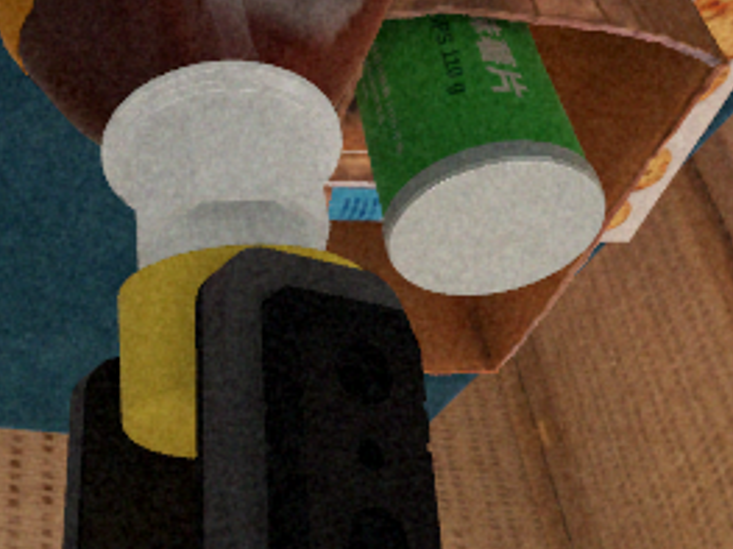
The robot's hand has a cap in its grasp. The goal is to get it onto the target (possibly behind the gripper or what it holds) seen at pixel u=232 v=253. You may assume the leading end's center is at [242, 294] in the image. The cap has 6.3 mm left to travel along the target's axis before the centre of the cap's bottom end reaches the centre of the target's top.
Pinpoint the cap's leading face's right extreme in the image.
[369, 285]
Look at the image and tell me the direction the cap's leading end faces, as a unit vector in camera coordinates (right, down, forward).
[-0.03, -0.91, 0.42]
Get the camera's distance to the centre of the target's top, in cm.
14.3 cm
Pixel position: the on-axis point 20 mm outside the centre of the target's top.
[248, 390]
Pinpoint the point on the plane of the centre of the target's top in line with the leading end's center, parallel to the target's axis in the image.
[238, 253]
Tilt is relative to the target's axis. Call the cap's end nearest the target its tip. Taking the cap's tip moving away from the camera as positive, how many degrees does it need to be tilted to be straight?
13°
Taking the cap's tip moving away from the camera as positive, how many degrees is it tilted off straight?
-13°
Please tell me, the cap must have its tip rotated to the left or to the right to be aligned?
To the left.
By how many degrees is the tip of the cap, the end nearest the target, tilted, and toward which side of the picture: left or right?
3° to the right
